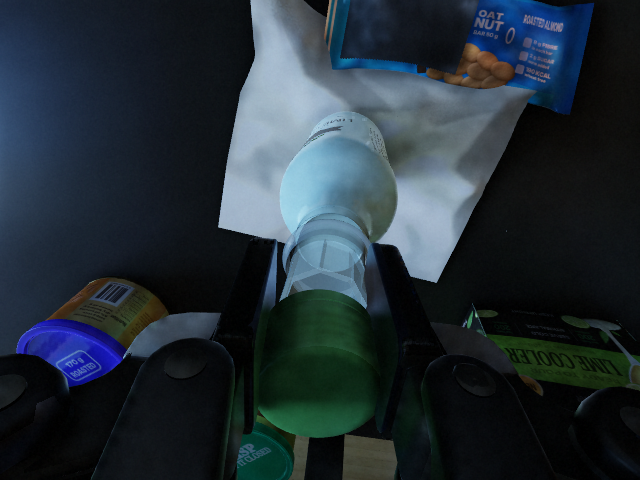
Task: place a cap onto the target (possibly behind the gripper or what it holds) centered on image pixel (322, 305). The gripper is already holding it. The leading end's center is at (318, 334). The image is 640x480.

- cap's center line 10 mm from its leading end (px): (318, 368)
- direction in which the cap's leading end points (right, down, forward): [0.00, -0.45, 0.89]
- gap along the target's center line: 4 mm
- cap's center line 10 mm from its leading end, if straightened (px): (313, 368)
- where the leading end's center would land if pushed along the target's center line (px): (320, 323)

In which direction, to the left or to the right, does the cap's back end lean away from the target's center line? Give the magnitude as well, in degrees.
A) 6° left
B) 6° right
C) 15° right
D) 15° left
B

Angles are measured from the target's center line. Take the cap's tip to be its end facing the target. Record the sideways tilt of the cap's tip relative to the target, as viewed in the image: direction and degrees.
Left, 6°

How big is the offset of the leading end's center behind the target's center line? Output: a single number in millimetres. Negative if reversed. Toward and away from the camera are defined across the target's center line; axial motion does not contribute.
6

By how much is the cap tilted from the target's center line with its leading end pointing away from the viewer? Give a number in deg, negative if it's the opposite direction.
1
